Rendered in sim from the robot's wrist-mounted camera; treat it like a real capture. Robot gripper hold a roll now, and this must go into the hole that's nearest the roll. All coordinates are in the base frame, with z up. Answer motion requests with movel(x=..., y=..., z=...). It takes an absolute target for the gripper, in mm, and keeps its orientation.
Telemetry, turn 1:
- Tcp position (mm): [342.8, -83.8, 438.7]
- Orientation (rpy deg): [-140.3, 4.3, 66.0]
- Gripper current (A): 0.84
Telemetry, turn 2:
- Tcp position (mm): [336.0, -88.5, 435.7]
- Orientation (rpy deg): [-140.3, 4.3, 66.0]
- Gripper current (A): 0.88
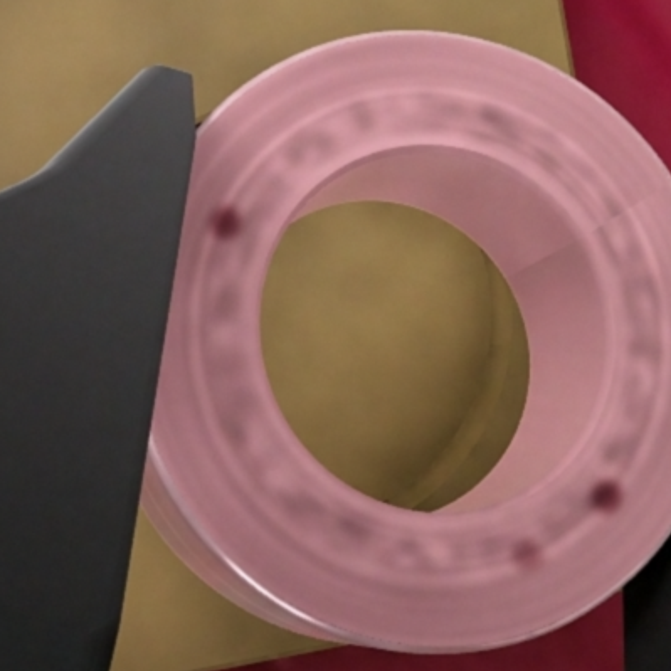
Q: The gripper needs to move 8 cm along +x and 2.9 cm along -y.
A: movel(x=416.0, y=-117.5, z=435.7)

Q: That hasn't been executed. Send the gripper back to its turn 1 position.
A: movel(x=342.8, y=-83.8, z=438.7)
